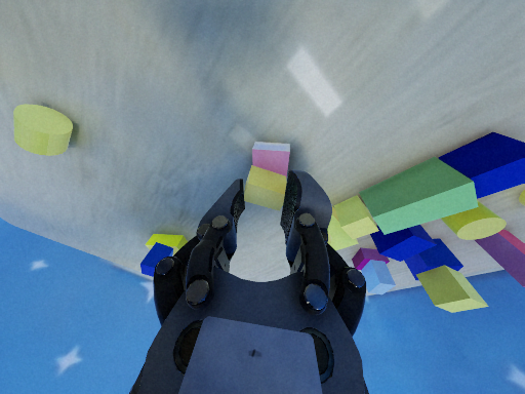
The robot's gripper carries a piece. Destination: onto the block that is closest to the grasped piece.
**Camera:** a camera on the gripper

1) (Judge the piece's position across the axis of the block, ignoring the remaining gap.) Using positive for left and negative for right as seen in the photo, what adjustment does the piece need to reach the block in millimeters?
-2 mm
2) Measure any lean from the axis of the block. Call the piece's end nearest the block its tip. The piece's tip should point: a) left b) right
b
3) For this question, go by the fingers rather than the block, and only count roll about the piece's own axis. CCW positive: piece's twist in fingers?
-18°
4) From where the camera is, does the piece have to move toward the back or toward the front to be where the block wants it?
front
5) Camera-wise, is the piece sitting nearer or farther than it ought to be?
farther
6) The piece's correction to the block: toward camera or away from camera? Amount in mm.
Toward camera, 13 mm.
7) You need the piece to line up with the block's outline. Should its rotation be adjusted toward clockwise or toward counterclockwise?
It should be adjusted toward counterclockwise.
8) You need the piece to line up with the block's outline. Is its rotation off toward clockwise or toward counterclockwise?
It's off toward clockwise.
